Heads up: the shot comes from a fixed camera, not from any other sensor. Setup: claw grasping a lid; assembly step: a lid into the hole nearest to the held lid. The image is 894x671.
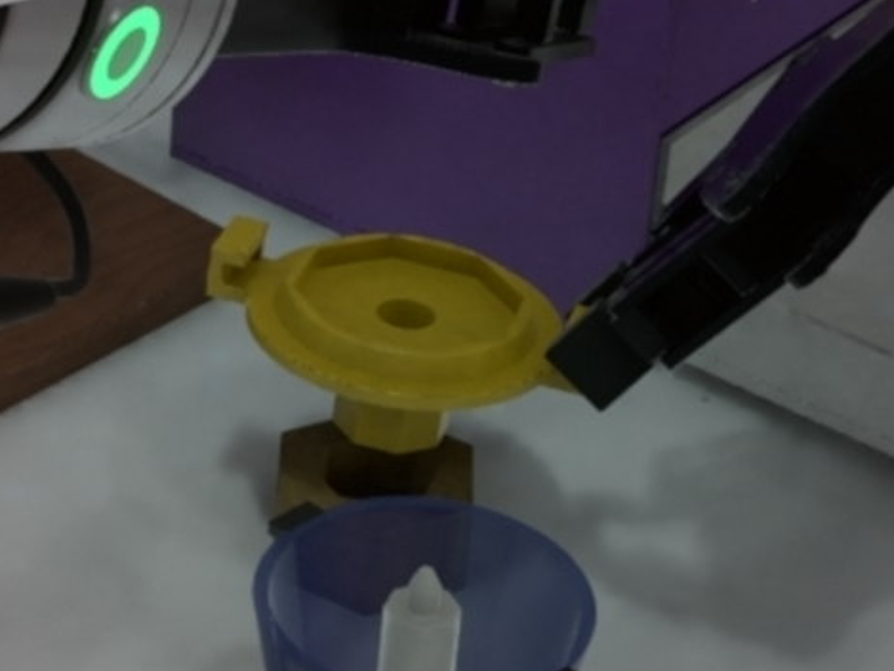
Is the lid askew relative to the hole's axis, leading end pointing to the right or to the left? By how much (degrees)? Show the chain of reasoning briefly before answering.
Leading end at (389, 423)
30 mm back along its center line: (407, 304)
If it were straight, that would be at (400, 308)
The difference has a component of 6.5 px to the right
At about 4.65 px/mm, that's 6.5 / 4.65 = 1.4 mm
Its upper end leans asin(1.4 / 30) = 3° that way, so its leading end points to the left
So: 3 degrees left
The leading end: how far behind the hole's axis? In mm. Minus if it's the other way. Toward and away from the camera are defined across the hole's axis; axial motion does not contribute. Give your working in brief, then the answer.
Leading end at (389, 423), hole at (376, 469)
Gap along the axis ≈ 2.9 mm
Pushed straight in, it lands at (388, 434)
Its miss has a component of 36.0 px away from the viewer
Scale that way ≈ 2.62 px/mm
Offset = 36.0 / 2.62 = 13.7 mm
So: 13.7
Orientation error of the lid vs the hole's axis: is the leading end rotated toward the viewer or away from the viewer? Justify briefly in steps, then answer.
Leading end at (389, 423)
30 mm back along its center line: (407, 304)
If it were straight, that would be at (400, 308)
The difference has a component of 5.1 px away from the viewer
At about 2.5 px/mm, that's 5.1 / 2.5 = 2.0 mm
Its upper end leans asin(2.0 / 30) = 4° that way, so its leading end points toward the viewer
So: toward
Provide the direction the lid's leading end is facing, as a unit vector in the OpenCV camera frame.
[-0.13, 0.85, 0.51]
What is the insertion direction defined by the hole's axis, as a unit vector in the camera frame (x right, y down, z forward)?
[-0.08, 0.82, 0.57]
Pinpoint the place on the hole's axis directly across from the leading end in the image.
(377, 458)
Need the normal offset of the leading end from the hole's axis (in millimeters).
13.9
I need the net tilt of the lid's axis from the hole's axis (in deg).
5
